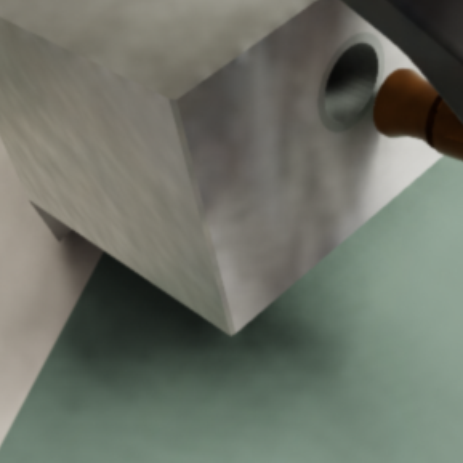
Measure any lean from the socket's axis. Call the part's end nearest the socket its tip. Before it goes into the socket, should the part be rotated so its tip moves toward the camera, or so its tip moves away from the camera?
It should be rotated so its tip moves toward the camera.

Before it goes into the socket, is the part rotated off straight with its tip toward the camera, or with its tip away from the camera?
It's rotated with its tip away from the camera.

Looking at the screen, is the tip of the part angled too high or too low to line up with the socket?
Too low

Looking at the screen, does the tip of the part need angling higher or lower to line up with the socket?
Higher

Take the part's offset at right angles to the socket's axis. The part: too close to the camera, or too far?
Too far
